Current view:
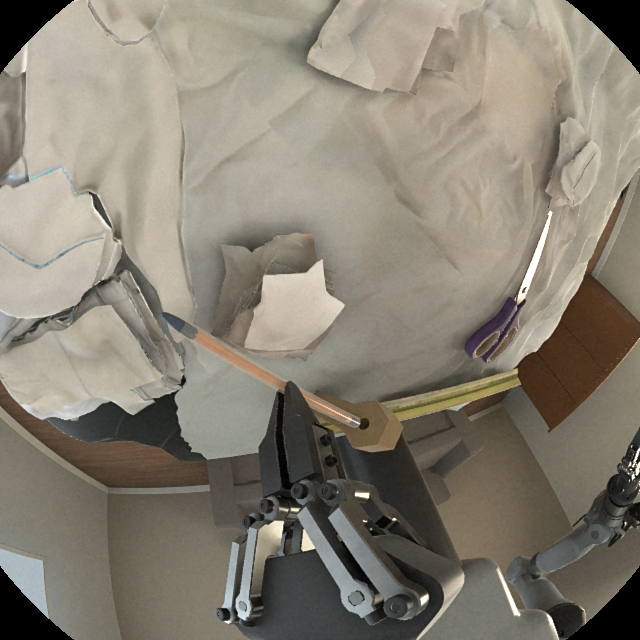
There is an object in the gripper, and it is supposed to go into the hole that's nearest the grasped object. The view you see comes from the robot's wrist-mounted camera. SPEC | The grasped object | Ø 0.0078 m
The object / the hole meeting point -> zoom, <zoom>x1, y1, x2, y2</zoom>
<zoom>330, 370, 430, 470</zoom>
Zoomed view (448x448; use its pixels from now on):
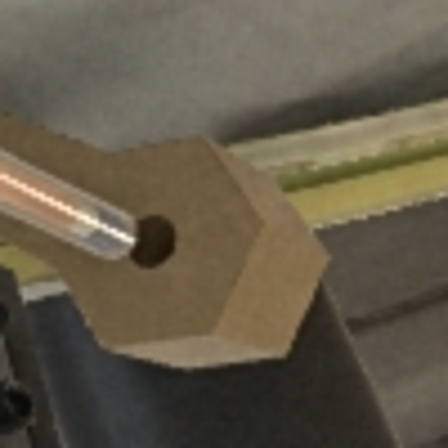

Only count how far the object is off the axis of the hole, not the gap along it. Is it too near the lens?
Yes

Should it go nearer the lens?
No

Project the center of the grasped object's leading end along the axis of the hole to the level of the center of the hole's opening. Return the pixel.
[188, 265]

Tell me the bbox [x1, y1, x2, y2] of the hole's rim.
[126, 214, 176, 268]

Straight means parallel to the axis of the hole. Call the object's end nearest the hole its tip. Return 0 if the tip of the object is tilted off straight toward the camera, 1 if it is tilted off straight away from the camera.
0

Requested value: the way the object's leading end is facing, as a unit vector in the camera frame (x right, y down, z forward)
[0.65, 0.52, 0.55]

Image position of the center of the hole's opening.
[151, 241]

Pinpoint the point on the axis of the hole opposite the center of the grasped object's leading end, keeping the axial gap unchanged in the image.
[78, 210]

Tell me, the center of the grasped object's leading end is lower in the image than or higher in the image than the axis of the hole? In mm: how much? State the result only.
1 mm lower

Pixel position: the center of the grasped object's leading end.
[118, 237]

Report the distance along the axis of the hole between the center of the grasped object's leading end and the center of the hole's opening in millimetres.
26 mm
